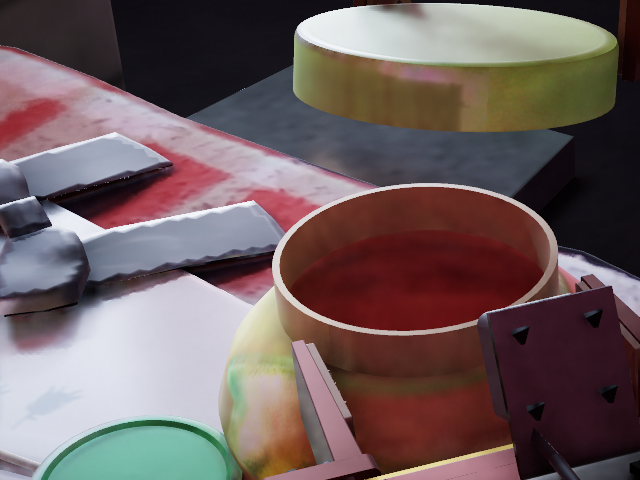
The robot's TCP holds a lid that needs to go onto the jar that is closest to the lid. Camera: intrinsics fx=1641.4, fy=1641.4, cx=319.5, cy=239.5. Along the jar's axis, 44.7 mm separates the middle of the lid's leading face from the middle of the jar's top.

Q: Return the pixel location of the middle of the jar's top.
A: [413, 253]
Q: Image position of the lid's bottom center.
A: [453, 91]
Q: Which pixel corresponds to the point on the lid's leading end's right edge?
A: [613, 97]
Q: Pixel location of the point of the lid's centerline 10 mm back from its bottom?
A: [454, 54]
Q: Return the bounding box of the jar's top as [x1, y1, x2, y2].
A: [272, 182, 558, 335]
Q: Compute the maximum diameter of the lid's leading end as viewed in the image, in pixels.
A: 321
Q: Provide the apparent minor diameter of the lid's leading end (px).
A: 72
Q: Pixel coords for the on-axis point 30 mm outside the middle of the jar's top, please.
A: [406, 157]
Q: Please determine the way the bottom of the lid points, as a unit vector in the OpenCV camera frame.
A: [-0.02, 0.95, 0.31]
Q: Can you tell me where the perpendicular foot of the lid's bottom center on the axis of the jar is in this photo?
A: [403, 107]
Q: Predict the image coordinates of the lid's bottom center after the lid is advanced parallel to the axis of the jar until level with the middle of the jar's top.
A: [461, 236]
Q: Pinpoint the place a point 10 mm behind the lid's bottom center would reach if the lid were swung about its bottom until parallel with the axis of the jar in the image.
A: [451, 57]
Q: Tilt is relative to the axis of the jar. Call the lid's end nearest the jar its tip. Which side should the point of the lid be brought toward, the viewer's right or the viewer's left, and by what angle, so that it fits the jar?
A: The viewer's right, 6.2°
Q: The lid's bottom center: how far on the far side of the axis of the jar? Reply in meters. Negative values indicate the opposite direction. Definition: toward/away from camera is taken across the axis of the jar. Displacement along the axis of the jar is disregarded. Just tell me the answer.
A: +0.0072
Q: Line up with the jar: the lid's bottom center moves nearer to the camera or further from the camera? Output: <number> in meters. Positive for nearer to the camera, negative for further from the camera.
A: +0.0072
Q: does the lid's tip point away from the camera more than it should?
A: no
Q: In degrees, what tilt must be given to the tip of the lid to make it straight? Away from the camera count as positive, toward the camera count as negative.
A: +13.2°
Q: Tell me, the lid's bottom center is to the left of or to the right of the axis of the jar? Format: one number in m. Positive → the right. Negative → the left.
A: +0.0133
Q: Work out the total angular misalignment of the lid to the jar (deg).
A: 14.5
